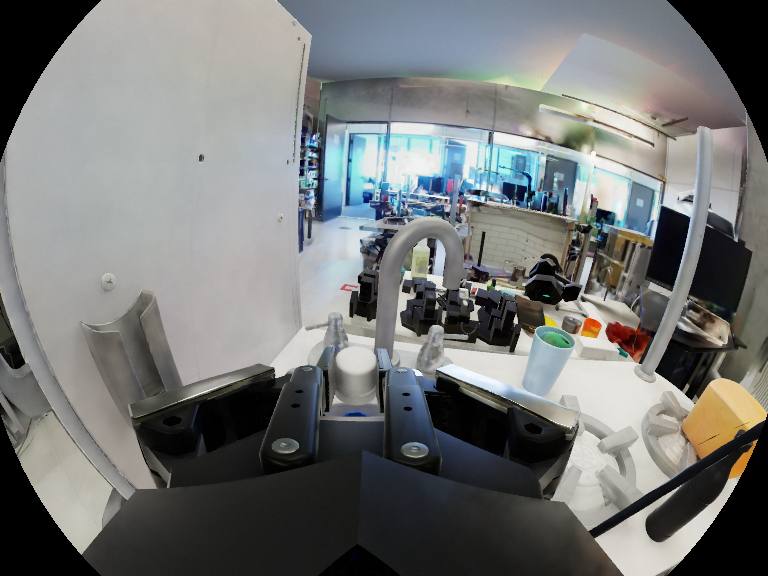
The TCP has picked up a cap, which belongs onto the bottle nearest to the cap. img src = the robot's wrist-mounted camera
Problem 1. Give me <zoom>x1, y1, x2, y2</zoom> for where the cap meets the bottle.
<zoom>290, 320, 420, 450</zoom>
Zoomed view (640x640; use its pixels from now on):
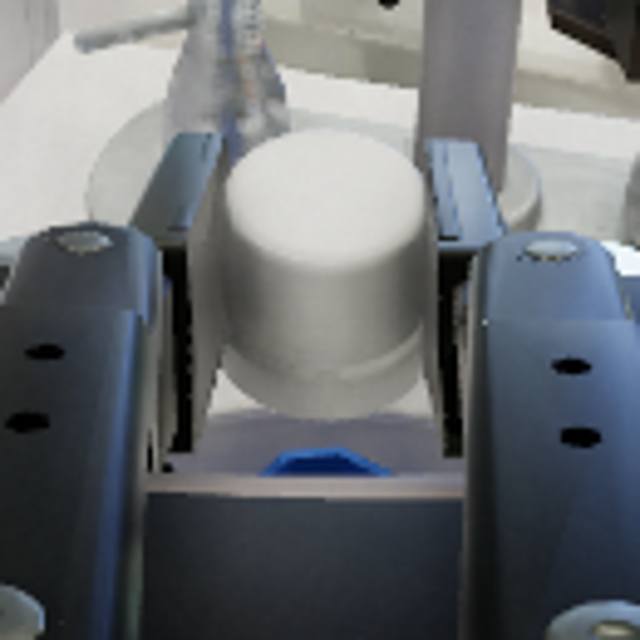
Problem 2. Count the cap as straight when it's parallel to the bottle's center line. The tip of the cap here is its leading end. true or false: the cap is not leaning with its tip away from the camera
false
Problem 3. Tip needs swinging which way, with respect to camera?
Toward the camera.
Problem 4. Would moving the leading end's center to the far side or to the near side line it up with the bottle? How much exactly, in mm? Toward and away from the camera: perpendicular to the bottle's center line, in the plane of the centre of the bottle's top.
0.7 mm to the near side
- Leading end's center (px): (323, 336)
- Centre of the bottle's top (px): (324, 500)
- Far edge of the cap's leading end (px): (325, 258)
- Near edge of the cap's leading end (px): (322, 422)
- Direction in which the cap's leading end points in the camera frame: [-0.08, 0.88, 0.47]
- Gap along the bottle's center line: 28.5 mm
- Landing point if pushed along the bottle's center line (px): (321, 496)
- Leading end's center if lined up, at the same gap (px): (326, 340)
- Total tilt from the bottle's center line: 6°
